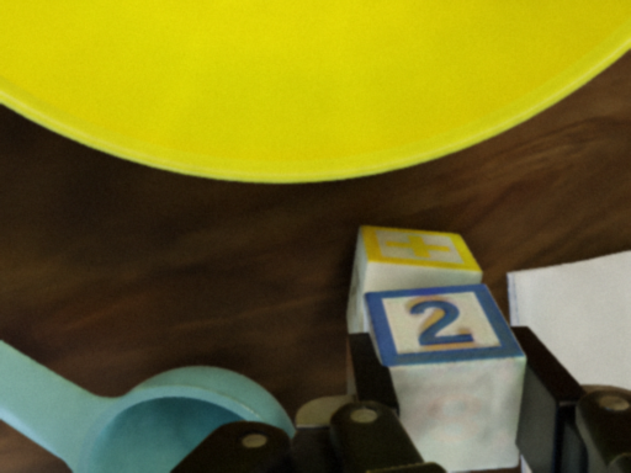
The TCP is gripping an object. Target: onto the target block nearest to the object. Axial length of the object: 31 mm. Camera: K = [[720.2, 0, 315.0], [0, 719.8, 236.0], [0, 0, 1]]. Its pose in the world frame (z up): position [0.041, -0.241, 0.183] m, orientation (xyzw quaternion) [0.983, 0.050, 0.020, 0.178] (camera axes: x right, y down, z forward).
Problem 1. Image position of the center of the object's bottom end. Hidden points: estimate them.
(424, 338)

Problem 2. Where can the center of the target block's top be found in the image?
(416, 319)

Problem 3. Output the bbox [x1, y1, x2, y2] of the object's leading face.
[361, 280, 486, 392]

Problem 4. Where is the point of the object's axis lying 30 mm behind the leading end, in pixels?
(451, 419)

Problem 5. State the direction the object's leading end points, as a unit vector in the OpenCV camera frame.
[-0.05, -0.44, 0.90]

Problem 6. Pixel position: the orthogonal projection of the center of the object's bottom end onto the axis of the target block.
(420, 331)

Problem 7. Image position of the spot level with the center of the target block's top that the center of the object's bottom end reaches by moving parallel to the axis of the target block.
(420, 326)

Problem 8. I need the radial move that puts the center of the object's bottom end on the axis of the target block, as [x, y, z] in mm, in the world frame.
[-1.3, 1.9, 0.0]

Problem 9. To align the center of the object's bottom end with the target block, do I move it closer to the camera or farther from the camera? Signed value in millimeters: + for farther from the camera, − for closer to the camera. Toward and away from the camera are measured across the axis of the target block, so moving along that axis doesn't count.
-2

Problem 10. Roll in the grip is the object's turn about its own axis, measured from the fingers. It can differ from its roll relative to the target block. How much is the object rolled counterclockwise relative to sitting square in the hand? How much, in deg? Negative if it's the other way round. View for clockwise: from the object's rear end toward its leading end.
3

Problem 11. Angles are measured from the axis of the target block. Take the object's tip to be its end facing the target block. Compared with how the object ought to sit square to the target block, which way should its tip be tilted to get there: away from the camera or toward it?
Away from the camera

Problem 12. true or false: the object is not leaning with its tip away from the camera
true

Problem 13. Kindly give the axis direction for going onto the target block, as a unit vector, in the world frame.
[0.00, 0.00, -1.00]

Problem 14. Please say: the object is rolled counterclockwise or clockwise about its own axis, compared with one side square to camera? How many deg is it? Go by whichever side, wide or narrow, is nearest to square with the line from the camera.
Clockwise, 15 deg

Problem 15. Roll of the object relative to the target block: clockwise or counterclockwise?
Counterclockwise

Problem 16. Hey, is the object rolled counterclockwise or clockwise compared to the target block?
Counterclockwise

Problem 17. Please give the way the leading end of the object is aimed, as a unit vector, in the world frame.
[-0.04, 0.09, -0.99]
